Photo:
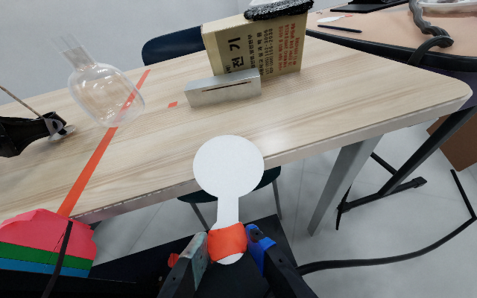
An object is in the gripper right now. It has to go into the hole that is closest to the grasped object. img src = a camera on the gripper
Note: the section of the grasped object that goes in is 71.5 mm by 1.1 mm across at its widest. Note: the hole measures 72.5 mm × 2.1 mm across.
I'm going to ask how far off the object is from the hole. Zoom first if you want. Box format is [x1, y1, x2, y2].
[130, 48, 380, 298]
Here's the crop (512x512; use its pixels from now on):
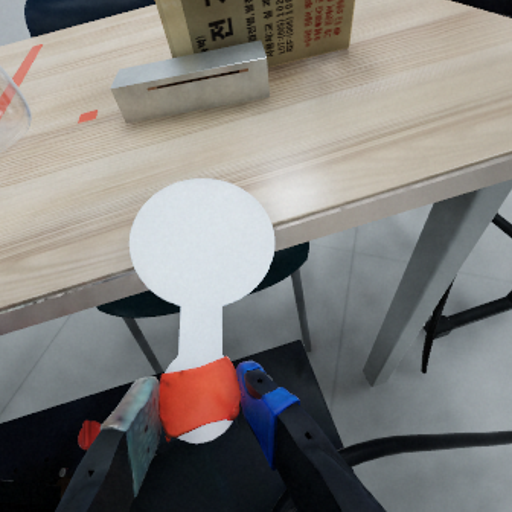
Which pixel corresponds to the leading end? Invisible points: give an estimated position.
(204, 178)
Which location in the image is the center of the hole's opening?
(196, 79)
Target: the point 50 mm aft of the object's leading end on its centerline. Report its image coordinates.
(202, 262)
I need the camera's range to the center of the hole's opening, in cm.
29.1 cm
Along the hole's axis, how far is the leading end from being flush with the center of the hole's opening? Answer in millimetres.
Hard to tell from this far: about 116 to 146 mm. A closer look would help.
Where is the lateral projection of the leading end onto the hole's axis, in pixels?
(190, 181)
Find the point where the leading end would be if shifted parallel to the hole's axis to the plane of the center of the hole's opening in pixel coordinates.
(206, 77)
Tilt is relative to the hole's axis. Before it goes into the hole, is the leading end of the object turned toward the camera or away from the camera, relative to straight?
toward
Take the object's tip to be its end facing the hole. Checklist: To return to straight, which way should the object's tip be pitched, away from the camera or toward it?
The tip should be pitched 11.5° away from the camera.
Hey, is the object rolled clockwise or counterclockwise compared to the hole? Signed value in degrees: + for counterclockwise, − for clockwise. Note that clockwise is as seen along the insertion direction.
-13.2
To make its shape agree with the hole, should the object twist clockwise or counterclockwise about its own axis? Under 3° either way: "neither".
Counterclockwise
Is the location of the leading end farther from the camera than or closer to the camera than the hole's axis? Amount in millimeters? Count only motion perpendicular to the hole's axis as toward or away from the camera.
Closer, 2 mm
